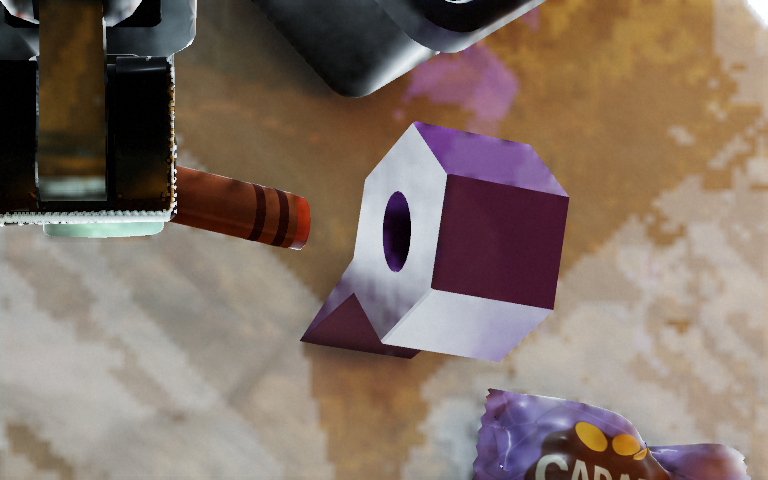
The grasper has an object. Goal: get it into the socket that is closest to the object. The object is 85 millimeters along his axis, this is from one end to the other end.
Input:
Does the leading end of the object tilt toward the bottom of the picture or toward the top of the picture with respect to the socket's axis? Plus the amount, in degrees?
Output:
3° down
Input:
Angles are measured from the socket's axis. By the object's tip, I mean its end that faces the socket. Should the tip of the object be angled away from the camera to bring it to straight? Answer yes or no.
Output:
no
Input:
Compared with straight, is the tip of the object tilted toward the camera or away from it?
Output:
The tip is tilted 2° away from the camera.
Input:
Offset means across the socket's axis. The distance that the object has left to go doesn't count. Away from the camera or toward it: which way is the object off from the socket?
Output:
away
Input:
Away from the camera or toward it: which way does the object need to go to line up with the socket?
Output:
toward
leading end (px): [303, 224]
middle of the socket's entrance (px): [396, 231]
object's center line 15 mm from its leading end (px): [233, 207]
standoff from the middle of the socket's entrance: 19 mm
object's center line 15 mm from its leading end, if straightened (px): [231, 211]
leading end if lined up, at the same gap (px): [309, 215]
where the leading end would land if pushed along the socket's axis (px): [390, 239]
